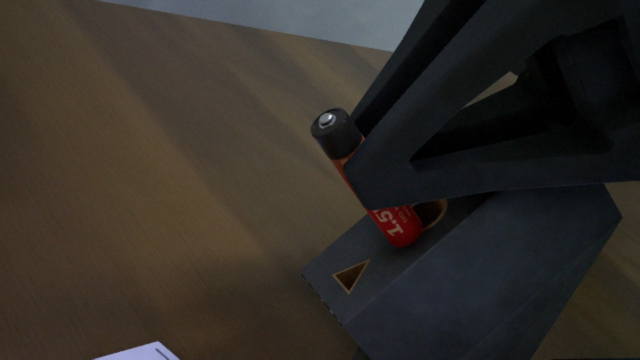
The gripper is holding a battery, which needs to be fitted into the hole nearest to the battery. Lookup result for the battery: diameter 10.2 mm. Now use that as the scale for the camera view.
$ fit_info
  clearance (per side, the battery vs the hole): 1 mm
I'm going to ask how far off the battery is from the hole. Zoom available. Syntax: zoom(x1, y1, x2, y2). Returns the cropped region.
zoom(340, 170, 480, 310)
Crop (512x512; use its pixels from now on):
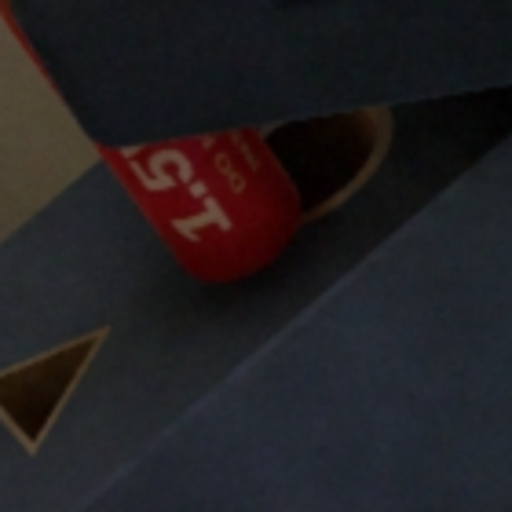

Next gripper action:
Swing the battery's tail end 6° away from the camera, pivoting on its leading end. Shift the battery 7.0 mm right and 3.9 mm away from the camera. Then guide it straight in.
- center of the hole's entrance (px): [306, 160]
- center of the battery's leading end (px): [242, 232]
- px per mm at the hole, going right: 13.4

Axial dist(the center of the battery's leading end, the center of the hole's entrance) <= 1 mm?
yes
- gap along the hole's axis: 0.6 mm
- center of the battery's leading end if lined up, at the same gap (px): [302, 154]
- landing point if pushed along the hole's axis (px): [246, 238]
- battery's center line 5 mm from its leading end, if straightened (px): [208, 186]
